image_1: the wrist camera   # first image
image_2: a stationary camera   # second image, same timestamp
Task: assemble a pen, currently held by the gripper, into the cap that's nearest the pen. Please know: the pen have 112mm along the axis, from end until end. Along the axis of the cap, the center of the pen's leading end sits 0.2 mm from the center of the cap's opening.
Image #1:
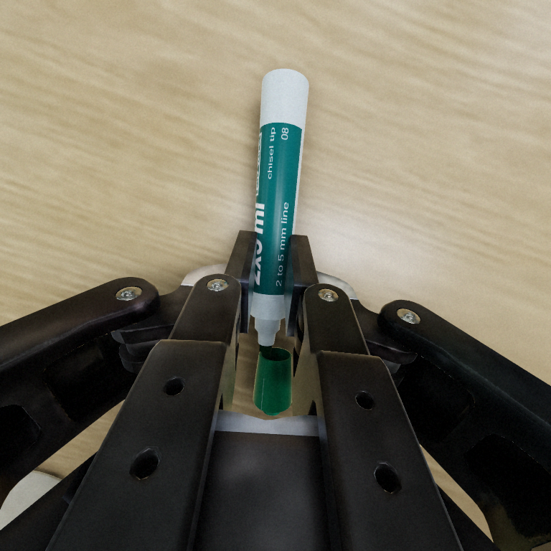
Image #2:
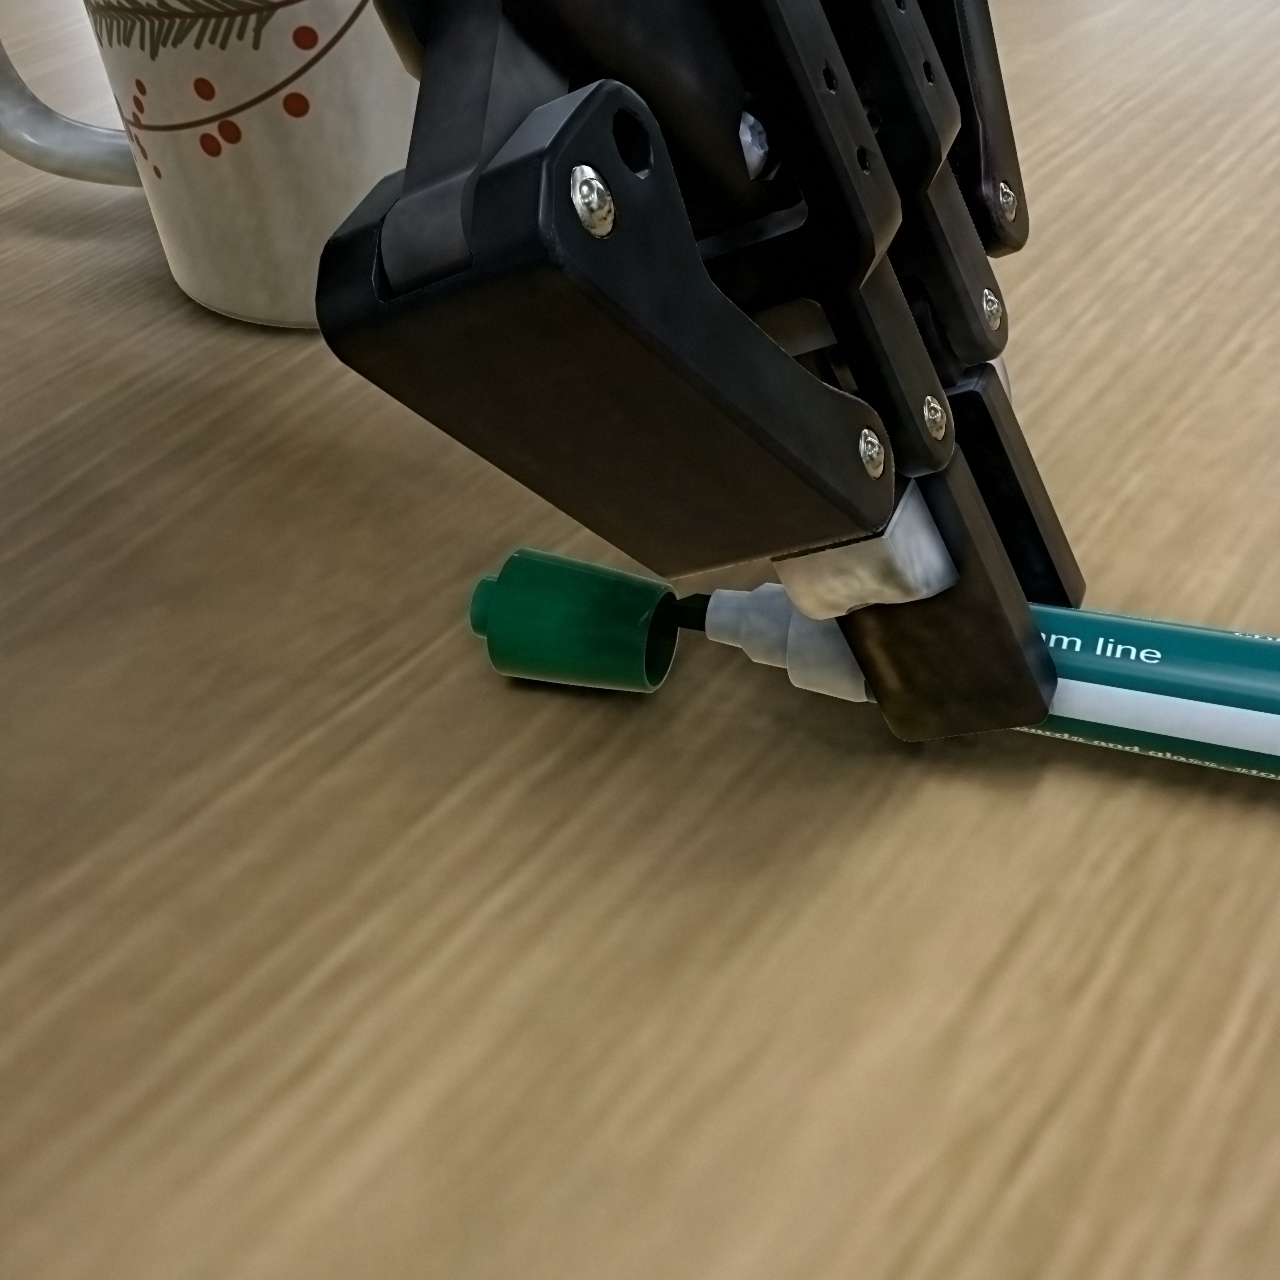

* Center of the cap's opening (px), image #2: (662, 639)
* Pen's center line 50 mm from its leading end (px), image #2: (1025, 670)
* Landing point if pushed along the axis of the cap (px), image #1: (267, 355)

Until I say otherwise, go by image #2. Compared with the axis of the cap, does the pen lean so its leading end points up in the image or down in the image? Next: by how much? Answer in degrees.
Down, 1 deg
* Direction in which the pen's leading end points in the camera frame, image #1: [-0.08, 0.99, 0.15]
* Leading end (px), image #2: (671, 610)
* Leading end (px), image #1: (267, 355)

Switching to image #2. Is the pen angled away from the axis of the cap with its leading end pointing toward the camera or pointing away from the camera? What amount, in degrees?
Away, 1 deg
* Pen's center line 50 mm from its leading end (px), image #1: (275, 245)
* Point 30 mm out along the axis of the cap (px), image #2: (869, 677)
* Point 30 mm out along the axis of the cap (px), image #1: (280, 290)
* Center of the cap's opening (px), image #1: (275, 354)
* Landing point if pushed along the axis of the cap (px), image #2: (670, 610)

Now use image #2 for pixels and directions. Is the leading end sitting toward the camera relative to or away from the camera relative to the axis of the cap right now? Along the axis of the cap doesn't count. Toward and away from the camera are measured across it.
Away

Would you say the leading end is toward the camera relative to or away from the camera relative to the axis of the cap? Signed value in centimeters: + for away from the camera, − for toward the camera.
0.2

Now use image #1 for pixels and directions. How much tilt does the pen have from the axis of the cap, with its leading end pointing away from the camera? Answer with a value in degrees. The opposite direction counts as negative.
1
